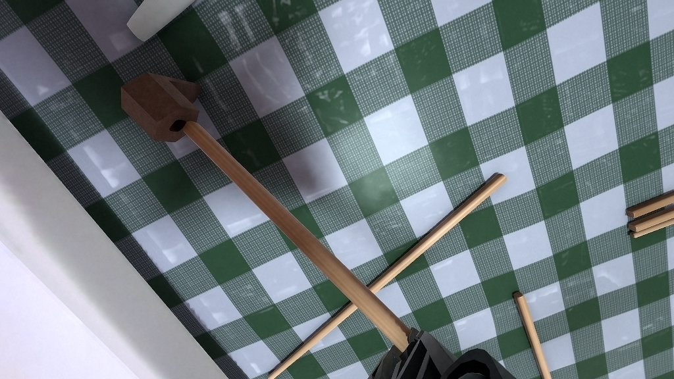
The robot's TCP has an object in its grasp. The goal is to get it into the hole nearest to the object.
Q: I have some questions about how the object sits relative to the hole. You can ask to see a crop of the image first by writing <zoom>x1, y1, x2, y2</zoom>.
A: <zoom>150, 80, 250, 180</zoom>
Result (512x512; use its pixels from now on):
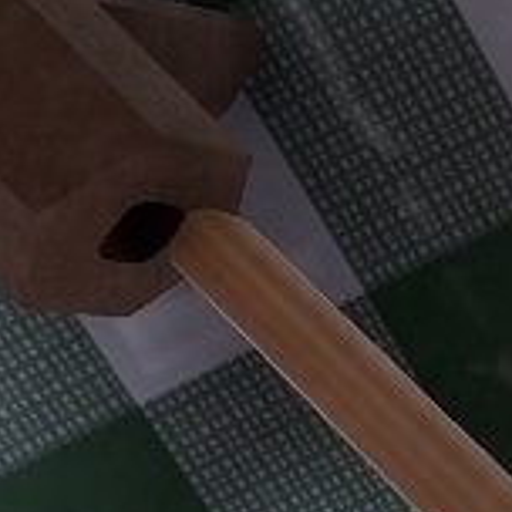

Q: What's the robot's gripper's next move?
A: Tilt the object's back end 16° away from the viewer, pivoting on its leading end. Shift the object 3.4 mm toward the bottom of the picture. Then guide it straight in.
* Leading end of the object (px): (203, 236)
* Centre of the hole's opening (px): (143, 232)
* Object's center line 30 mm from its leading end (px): (417, 447)
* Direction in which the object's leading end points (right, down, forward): [-0.73, -0.63, 0.28]
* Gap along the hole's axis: 3.7 mm
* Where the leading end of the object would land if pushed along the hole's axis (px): (173, 206)
